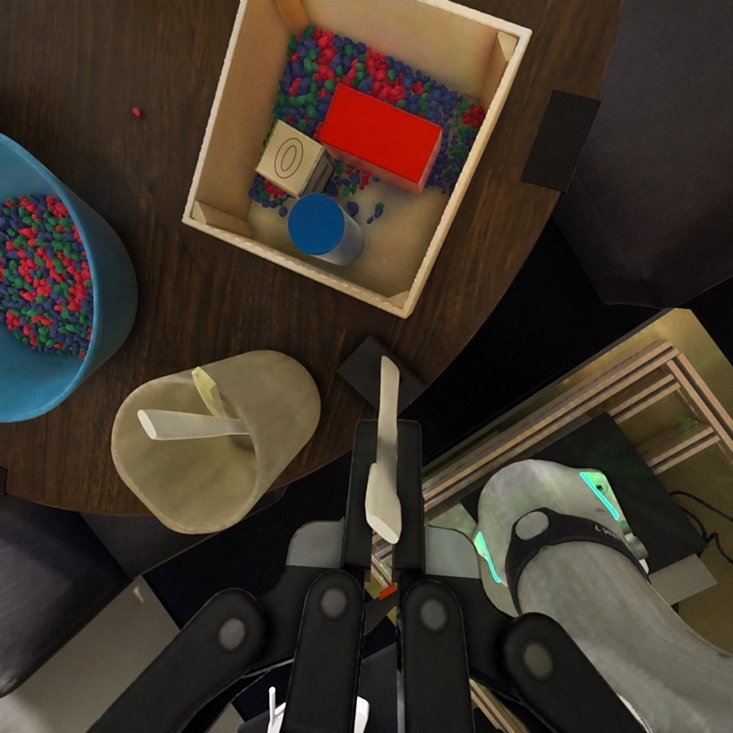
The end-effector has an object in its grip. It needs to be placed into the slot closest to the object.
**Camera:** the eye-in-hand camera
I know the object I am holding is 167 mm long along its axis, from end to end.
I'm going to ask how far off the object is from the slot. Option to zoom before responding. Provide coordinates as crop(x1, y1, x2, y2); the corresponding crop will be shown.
crop(340, 320, 440, 420)
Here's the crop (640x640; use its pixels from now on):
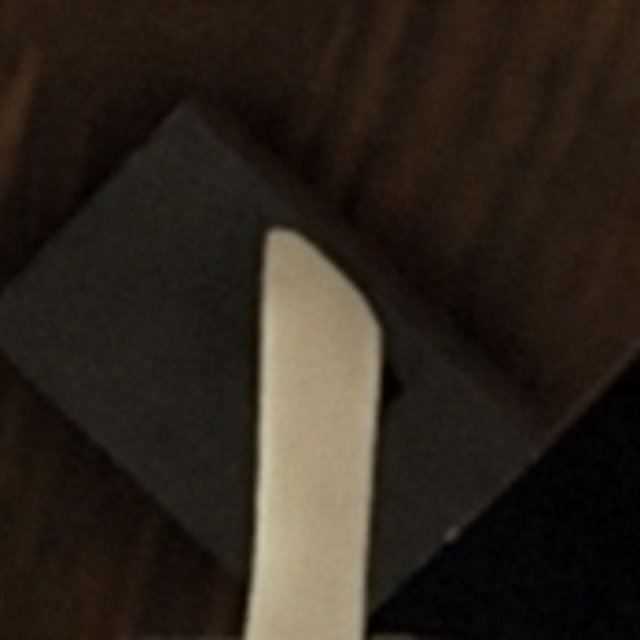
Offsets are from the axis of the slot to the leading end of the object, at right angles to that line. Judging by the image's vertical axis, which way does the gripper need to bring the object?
Down
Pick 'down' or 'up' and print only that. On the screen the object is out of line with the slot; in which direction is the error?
up
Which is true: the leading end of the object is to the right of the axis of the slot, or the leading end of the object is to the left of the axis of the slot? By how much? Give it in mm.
Left, 0.2 mm
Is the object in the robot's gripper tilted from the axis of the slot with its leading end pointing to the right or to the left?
Left
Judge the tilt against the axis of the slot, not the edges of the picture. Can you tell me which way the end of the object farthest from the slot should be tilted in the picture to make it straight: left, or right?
Left
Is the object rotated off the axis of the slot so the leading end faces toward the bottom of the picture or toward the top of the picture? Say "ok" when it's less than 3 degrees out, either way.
ok
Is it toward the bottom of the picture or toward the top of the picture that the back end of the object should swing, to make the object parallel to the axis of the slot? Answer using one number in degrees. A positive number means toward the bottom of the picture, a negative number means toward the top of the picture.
-1.5
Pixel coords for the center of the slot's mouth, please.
(327, 348)
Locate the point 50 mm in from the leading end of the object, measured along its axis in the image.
(318, 401)
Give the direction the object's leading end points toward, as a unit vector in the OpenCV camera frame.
[0.07, -0.21, 0.97]
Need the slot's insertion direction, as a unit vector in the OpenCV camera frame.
[0.17, -0.18, 0.97]
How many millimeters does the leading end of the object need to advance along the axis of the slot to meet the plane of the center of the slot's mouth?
Unclear from nearly end-on: about 0 to 20 mm. A side view would help.
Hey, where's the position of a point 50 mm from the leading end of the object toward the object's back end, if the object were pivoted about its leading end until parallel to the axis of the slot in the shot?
(260, 383)
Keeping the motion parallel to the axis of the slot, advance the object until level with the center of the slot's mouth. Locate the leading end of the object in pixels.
(325, 272)
